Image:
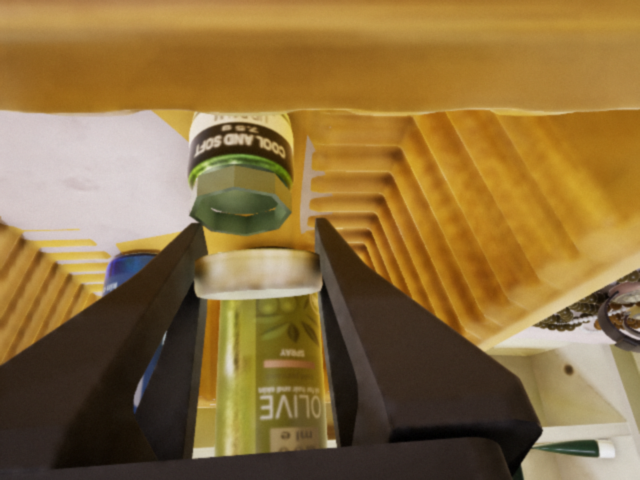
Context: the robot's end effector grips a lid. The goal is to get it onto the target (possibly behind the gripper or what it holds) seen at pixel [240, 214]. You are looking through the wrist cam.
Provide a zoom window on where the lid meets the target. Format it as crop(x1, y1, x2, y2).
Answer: crop(140, 140, 400, 400)
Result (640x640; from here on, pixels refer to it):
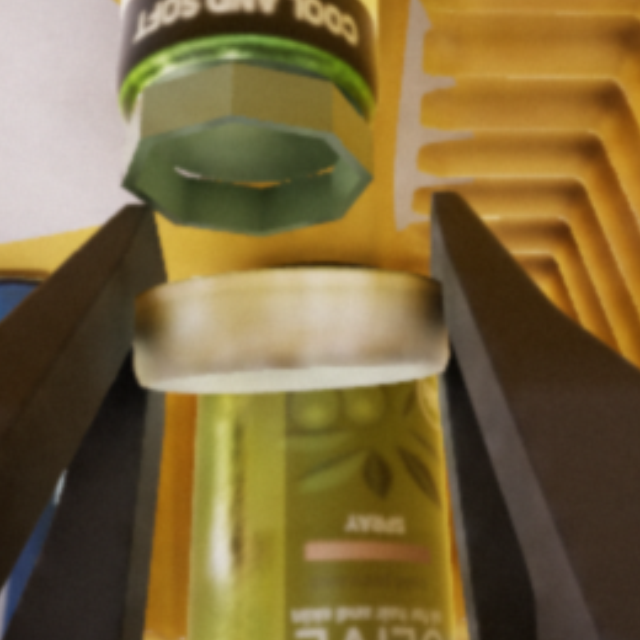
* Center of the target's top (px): [248, 183]
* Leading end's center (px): [292, 294]
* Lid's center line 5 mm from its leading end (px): [294, 341]
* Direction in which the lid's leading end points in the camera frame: [-0.06, -0.98, 0.19]
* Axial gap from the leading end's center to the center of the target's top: 12.9 mm
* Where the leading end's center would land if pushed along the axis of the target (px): [292, 186]
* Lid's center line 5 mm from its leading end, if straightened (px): [292, 338]
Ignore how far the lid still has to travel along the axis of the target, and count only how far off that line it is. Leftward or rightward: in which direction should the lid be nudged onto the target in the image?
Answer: Leftward
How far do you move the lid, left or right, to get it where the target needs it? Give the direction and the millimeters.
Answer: 4.8 mm left
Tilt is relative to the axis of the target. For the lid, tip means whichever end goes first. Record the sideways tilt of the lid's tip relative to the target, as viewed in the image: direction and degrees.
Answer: Left, 2.4°
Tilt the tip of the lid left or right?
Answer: Right
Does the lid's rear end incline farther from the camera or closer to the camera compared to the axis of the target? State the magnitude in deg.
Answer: 13.5° farther
